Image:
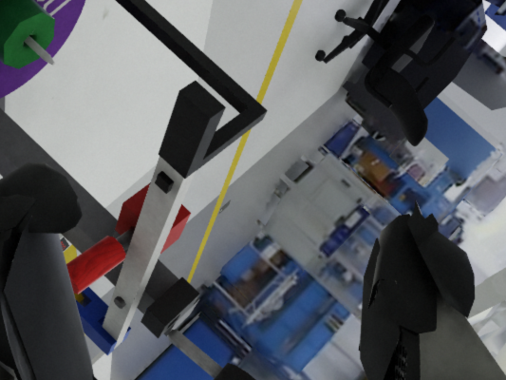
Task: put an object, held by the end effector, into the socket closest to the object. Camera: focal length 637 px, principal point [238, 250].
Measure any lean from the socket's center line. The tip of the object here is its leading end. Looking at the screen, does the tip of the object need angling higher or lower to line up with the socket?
Higher
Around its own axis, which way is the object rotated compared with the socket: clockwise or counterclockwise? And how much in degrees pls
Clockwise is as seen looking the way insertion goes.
Hard to tell from this view: probably between 3 degrees counterclockwise and 44 degrees counterclockwise. A closer look or another angle would help.
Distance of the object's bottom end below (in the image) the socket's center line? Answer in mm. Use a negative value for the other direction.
8.3
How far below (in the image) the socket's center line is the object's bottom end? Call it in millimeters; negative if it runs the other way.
8.3
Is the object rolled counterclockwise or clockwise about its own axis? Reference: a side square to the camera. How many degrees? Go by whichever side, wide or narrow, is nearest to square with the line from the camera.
Can't tell exactly from this view: probably between 46 degrees clockwise and 6 degrees clockwise. I'd look again from closer, or from another side.
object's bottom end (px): [169, 332]
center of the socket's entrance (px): [173, 321]
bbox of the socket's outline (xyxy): [166, 313, 180, 329]
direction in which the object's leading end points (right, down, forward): [-0.77, -0.63, 0.08]
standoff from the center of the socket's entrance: 4.1 mm
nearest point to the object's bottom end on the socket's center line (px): [177, 325]
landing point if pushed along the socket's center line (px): [166, 328]
